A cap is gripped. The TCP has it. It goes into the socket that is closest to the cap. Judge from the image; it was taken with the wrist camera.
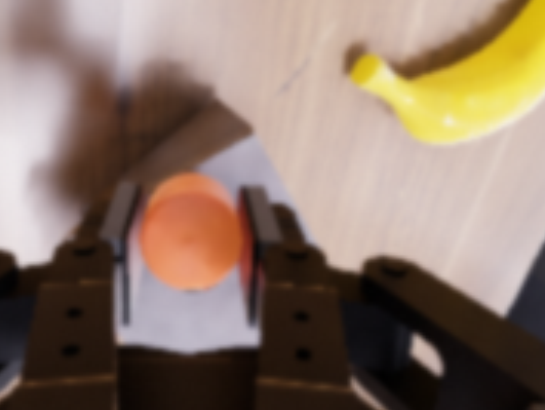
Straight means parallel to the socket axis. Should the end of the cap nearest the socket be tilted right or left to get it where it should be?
right
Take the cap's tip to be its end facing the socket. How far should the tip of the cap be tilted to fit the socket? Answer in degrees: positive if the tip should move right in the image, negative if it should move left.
+3°
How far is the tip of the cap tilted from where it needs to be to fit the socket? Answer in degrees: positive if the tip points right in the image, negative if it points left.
-3°
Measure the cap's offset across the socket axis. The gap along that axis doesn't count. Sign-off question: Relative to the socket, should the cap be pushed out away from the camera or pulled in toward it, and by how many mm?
Out away from the camera, 11.6 mm
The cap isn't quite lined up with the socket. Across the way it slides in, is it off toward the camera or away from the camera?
toward
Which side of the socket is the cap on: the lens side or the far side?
the lens side
